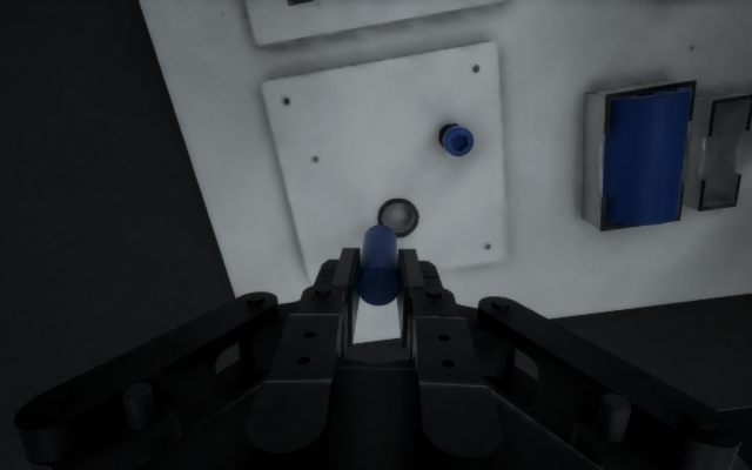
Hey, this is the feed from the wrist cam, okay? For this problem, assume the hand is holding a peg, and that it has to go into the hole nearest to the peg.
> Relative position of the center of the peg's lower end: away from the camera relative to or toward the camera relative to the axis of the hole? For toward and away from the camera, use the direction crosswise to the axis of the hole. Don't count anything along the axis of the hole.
away
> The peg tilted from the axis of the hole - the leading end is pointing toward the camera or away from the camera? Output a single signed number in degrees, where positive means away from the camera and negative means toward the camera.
1.5
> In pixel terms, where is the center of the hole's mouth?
[398, 218]
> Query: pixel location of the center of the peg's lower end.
[380, 240]
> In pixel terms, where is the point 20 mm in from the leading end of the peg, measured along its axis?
[379, 255]
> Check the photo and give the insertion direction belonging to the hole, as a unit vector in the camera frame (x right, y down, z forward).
[0.01, -0.36, 0.93]
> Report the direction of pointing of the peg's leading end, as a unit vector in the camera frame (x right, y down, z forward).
[0.03, -0.34, 0.94]
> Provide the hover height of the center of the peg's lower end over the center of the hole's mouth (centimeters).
1.91 cm
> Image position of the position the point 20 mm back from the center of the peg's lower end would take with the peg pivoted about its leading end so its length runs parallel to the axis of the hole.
[380, 256]
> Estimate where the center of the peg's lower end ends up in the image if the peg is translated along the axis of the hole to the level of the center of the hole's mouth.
[380, 226]
